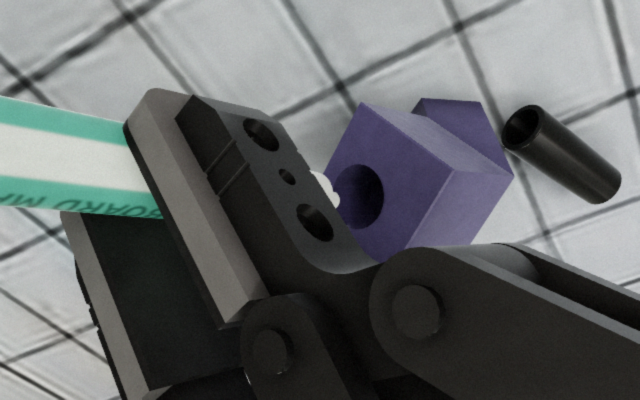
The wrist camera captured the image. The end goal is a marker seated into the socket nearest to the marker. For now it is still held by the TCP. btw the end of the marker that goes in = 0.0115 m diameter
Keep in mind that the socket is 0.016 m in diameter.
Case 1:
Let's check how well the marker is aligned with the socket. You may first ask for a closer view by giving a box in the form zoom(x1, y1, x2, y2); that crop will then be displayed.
zoom(310, 140, 440, 270)
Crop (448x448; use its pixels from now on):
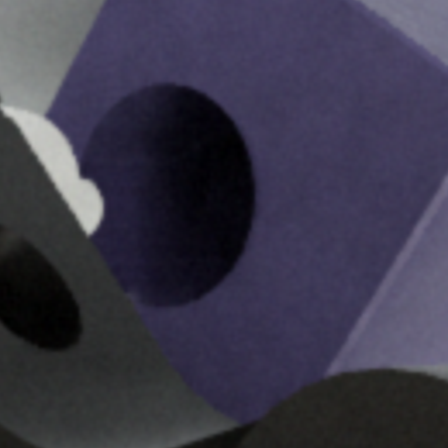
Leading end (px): x=96, y=211
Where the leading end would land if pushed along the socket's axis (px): x=202, y=213
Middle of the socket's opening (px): x=162, y=195
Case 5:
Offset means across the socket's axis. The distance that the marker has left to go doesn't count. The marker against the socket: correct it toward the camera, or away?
away
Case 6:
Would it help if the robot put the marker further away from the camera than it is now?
Yes
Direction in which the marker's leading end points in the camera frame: [0.63, 0.09, 0.77]
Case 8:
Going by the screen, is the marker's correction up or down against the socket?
The correction is up on the screen.
